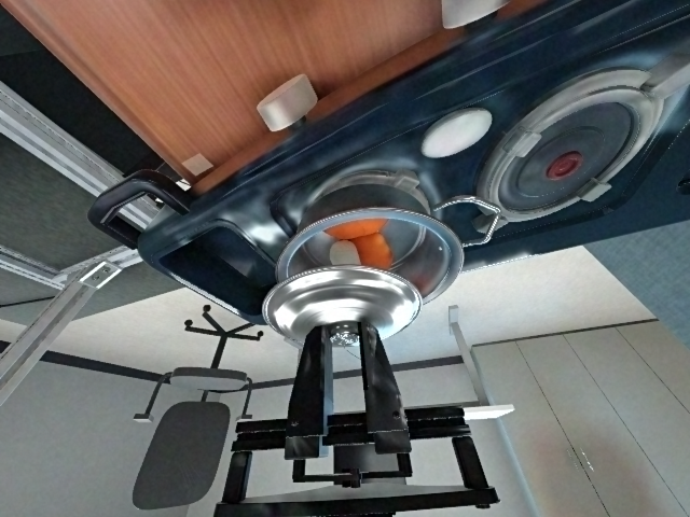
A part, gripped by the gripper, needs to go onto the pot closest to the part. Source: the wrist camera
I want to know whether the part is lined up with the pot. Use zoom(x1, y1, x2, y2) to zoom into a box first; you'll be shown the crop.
zoom(180, 60, 550, 430)
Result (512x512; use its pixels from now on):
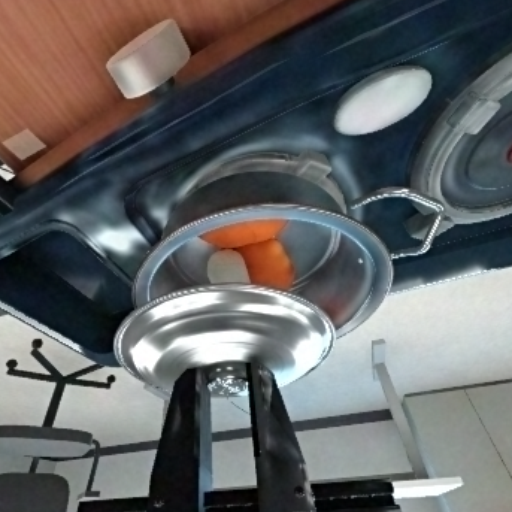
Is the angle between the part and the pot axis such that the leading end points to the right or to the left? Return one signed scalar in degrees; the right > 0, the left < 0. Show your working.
Leading end at (225, 349)
10 mm back along its center line: (226, 370)
If it were straight, that would be at (226, 371)
The difference has a component of 0.4 px to the right
At about 2.36 px/mm, that's 0.4 / 2.36 = 0.2 mm
Its rear end leans asin(0.2 / 10) = 1° that way, so its leading end points to the left
Answer: -1
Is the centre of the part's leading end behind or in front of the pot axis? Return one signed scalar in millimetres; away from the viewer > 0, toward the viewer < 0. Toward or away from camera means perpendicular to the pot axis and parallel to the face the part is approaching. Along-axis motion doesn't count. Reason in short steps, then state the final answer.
Leading end at (225, 349), pot at (260, 306)
Gap along the axis ≈ 6.2 mm
Pushed straight on, it lands at (225, 337)
Its miss has a component of 27.9 px away from the viewer
Scale that way ≈ 1.21 px/mm
Offset = 27.9 / 1.21 = 23.1 mm
Answer: 23.1
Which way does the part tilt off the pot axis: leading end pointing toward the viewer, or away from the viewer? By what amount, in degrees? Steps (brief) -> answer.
If it were straight, the part would be seen about 64° from end-on
It's seen about 61° from end-on
Its rear end leans 64 - 61 = 3° toward the viewer, so its leading end points away from the viewer
Answer: 3 deg away
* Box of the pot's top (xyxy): [131, 203, 393, 360]
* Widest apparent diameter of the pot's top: 264 px
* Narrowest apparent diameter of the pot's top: 152 px
